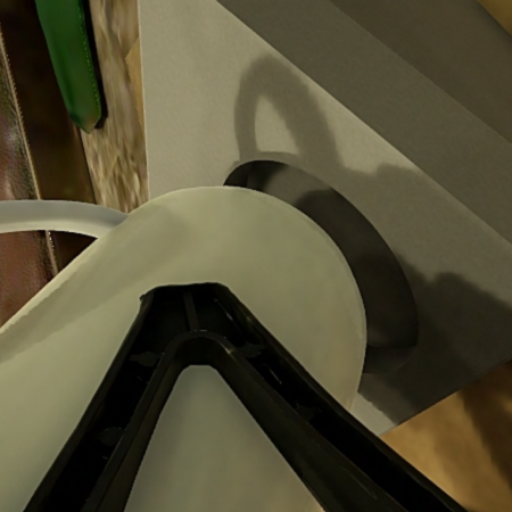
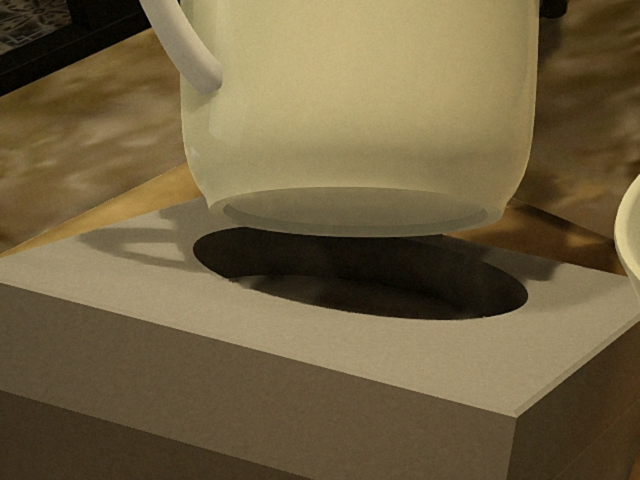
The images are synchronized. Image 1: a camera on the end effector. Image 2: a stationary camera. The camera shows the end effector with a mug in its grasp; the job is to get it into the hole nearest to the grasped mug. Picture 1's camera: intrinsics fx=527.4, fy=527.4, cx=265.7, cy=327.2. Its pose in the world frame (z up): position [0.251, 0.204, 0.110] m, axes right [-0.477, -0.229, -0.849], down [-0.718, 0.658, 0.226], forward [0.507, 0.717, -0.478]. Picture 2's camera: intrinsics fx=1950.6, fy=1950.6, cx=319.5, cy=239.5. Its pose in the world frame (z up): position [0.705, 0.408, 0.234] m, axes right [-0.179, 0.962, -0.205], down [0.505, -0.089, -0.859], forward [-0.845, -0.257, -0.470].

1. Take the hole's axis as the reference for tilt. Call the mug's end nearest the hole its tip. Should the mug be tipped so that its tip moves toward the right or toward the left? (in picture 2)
Its tip should move toward the left.
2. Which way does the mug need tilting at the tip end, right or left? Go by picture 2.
Left
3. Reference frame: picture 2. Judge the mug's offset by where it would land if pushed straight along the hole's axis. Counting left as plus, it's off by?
2.9 mm
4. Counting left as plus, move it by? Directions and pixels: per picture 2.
-2.9 mm
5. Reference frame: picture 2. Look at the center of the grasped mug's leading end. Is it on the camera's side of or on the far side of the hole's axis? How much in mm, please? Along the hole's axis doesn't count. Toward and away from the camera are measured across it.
9.6 mm to the camera's side
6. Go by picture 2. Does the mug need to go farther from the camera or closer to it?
Farther from the camera, by 9.6 mm.
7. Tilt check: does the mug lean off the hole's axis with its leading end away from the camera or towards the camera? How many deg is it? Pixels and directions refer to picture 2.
22° towards
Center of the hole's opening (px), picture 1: x=308, y=277
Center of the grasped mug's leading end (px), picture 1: x=250, y=284
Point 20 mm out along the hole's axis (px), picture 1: x=262, y=317
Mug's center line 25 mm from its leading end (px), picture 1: x=214, y=343
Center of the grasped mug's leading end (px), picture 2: x=355, y=213
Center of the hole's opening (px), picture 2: x=360, y=269
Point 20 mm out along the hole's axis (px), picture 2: x=373, y=182
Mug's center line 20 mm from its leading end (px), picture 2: x=357, y=124
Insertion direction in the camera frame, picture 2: [-0.14, 0.96, 0.23]
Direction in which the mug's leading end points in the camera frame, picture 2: [-0.02, 0.99, -0.16]
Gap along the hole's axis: 14.5 mm
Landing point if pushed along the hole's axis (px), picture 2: x=346, y=277
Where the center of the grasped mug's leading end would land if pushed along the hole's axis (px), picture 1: x=283, y=256
